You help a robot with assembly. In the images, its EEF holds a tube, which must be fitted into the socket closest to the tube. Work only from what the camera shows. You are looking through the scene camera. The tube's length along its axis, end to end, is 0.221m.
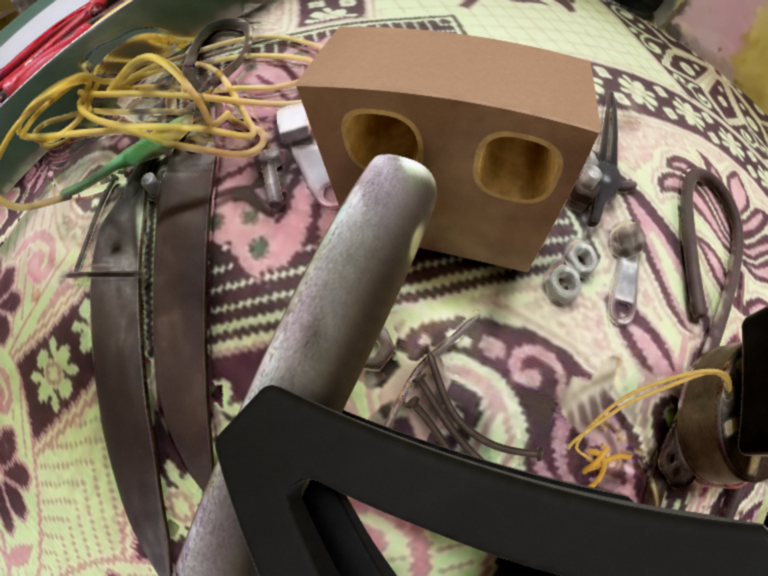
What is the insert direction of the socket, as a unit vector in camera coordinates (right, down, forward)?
[0.29, -0.90, 0.34]
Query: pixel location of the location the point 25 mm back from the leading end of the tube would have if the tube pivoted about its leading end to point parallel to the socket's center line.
(370, 282)
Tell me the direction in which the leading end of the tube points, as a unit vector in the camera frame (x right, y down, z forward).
[0.40, -0.87, 0.31]
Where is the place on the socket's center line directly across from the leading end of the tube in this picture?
(370, 174)
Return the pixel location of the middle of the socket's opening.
(382, 145)
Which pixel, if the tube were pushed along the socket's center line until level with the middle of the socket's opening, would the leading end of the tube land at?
(415, 151)
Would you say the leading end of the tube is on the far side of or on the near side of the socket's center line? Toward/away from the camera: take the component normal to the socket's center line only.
Near side
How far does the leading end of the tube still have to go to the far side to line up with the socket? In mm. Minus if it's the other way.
2.4
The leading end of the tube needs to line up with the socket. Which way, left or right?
Left
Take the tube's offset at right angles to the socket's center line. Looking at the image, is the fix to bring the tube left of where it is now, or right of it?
The fix is to bring it left.
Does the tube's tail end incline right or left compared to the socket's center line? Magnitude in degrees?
6.3° left
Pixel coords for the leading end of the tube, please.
(405, 180)
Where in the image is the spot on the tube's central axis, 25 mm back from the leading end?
(356, 278)
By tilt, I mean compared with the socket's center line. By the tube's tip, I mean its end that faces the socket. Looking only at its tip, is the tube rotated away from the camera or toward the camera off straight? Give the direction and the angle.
Toward the camera, 2.6°
